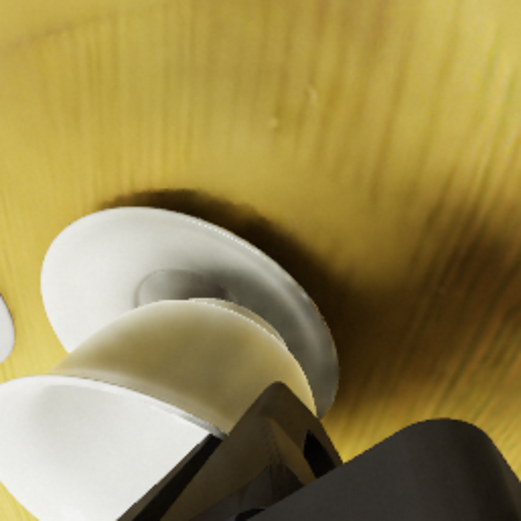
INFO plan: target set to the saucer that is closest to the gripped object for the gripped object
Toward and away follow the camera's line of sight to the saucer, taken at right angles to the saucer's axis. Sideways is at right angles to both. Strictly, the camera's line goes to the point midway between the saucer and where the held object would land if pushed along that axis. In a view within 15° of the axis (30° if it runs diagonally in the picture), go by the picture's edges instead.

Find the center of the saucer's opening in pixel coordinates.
(180, 343)

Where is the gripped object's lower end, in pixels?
(225, 349)

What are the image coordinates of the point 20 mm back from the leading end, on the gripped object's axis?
(197, 405)

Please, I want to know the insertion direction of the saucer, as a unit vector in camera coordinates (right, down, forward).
[0.35, -0.77, 0.54]

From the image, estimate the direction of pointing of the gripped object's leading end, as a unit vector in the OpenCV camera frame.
[0.34, -0.77, 0.54]

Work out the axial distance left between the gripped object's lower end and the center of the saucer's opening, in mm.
5.8

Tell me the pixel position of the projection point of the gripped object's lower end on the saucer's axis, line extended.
(172, 357)

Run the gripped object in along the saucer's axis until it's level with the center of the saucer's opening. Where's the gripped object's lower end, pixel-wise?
(233, 334)

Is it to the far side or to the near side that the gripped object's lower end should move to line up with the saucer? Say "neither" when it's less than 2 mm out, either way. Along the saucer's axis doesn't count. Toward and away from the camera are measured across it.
Far side

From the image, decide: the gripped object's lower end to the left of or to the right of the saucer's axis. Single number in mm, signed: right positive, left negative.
+11.7

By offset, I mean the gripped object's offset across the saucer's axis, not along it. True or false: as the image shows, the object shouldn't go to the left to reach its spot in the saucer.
False
